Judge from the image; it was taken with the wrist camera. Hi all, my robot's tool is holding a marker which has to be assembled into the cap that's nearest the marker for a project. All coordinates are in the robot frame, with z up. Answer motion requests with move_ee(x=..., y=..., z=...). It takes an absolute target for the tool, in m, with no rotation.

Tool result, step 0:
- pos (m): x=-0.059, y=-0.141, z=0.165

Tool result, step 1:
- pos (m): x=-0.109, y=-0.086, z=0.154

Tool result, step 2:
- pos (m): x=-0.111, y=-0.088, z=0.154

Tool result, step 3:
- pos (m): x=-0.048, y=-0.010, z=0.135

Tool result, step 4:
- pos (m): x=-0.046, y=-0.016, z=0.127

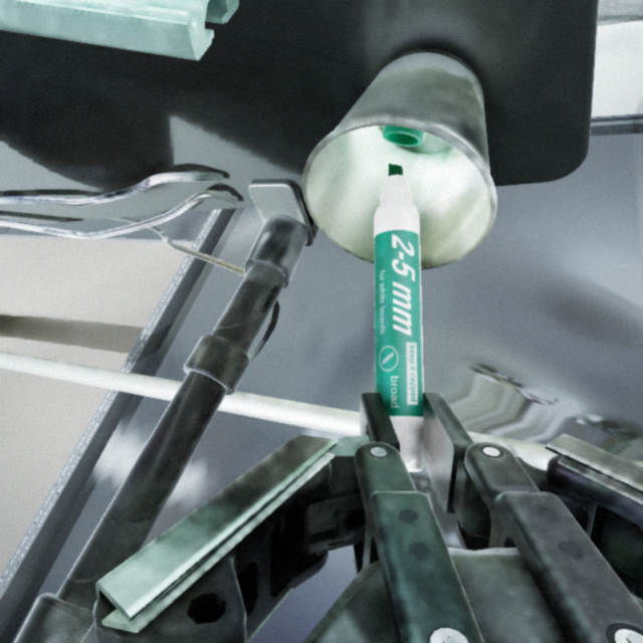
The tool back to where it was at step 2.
move_ee(x=-0.111, y=-0.088, z=0.154)
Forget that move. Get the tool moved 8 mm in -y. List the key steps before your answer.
Now at x=-0.046, y=-0.016, z=0.127
Move by x=0.000, y=-0.008, z=0.000
x: -0.046 + 0.000 = -0.046
y: -0.016 - 0.008 = -0.024
z: 0.127 + 0.000 = 0.127
So: move_ee(x=-0.046, y=-0.024, z=0.127)
